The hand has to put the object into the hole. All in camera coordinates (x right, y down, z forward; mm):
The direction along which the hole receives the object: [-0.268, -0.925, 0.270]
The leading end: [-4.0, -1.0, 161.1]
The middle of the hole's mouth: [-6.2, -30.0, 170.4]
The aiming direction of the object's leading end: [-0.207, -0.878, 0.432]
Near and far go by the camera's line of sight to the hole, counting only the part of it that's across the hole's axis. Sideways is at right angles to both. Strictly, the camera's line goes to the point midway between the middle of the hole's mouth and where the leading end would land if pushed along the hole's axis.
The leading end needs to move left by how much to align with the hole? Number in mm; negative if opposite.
-5.9
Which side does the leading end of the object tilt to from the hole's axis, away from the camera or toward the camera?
Away
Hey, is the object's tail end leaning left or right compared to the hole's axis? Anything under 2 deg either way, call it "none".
Left
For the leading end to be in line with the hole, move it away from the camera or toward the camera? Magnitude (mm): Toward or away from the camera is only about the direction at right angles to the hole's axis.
Away, 1.2 mm
